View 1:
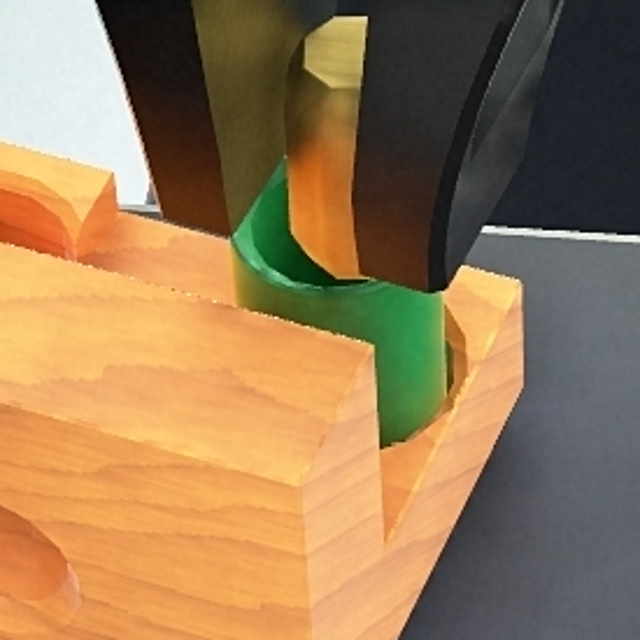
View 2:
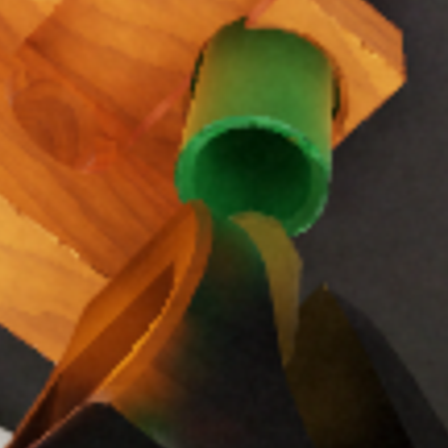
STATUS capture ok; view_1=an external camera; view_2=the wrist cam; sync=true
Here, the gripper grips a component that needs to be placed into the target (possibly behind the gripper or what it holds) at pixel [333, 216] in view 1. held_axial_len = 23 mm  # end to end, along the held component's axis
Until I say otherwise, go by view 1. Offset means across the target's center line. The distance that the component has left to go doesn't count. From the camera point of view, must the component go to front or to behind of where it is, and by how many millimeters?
To behind, 5.7 mm
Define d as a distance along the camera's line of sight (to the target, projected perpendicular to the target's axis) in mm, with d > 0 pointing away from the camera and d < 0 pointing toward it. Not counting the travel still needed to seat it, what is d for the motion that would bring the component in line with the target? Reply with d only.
5.7
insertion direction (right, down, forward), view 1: [0.01, 0.63, 0.77]
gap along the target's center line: 2.5 mm
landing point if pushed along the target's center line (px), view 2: (253, 226)
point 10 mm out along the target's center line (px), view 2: (243, 233)
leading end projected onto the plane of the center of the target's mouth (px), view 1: (360, 265)
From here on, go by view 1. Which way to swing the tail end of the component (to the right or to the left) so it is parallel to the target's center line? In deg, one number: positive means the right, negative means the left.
-1
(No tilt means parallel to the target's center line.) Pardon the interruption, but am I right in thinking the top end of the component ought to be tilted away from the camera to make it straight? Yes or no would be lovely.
Yes
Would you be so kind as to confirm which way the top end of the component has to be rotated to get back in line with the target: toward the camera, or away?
Away
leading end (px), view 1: (359, 244)
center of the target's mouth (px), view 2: (250, 183)
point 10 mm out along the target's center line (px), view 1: (328, 133)
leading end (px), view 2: (251, 239)
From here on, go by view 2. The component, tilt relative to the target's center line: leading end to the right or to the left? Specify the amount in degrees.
0 degrees
